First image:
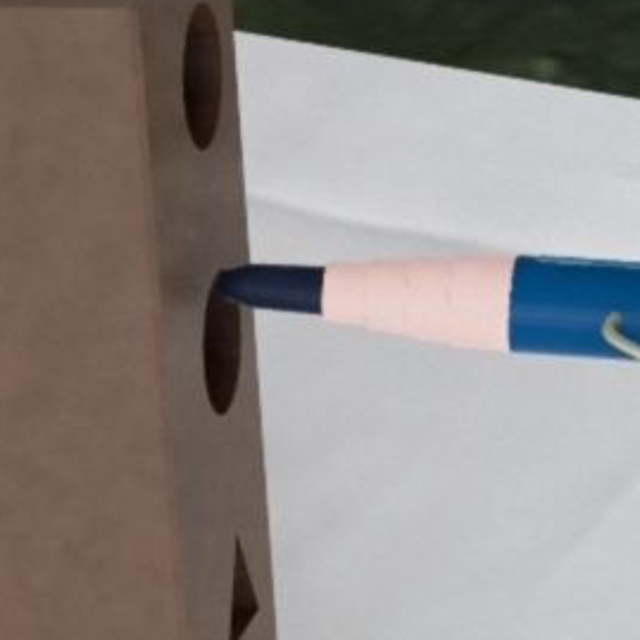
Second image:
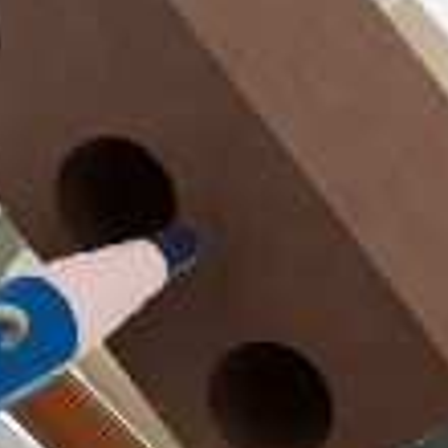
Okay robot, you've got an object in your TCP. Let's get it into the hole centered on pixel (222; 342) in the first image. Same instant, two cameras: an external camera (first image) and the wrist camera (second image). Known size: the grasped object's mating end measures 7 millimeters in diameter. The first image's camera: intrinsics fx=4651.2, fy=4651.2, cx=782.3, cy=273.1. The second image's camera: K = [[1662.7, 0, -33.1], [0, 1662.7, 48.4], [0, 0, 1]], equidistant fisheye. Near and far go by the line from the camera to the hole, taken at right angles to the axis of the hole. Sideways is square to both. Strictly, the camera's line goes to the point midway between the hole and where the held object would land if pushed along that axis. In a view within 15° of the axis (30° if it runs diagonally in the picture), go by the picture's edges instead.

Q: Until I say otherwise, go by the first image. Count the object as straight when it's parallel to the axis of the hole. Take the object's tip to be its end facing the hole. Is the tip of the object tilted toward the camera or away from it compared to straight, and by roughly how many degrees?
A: Toward the camera, 5.4°
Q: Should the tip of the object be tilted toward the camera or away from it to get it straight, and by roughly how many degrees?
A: Away from the camera, 5.4°
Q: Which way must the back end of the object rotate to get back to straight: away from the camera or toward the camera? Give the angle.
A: Toward the camera, 5.4°
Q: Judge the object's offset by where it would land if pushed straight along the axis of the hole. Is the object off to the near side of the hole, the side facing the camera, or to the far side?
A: near
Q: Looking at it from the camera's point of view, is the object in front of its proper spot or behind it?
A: front
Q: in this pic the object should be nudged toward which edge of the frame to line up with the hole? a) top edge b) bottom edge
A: b
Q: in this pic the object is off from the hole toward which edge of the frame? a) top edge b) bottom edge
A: a
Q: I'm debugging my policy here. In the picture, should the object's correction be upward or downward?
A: Downward
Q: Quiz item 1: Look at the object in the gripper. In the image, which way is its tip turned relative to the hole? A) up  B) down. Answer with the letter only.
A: A
